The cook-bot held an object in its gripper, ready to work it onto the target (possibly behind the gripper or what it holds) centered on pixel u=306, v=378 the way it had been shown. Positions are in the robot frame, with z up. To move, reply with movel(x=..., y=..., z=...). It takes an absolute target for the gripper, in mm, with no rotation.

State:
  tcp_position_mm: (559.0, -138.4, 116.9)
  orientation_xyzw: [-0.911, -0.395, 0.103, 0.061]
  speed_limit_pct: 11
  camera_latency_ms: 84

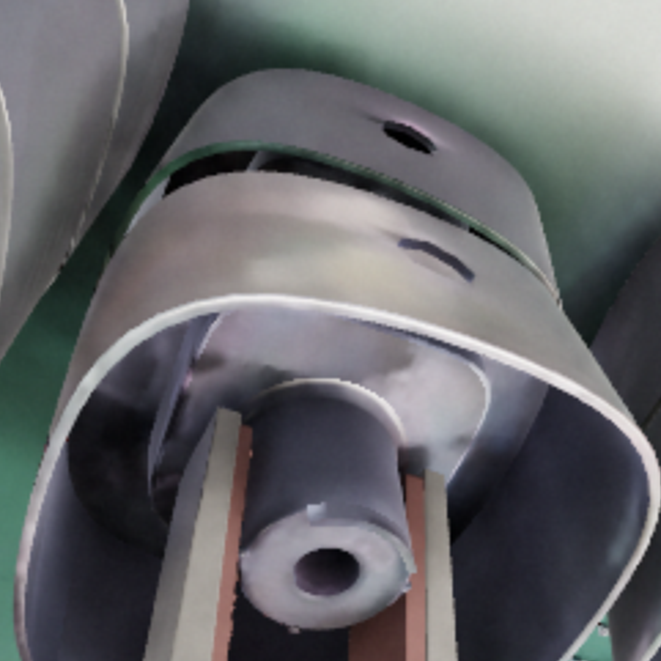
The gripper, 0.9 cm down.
movel(x=559.0, y=-138.4, z=107.9)

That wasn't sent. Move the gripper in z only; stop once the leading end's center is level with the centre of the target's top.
movel(x=559.0, y=-138.4, z=106.8)
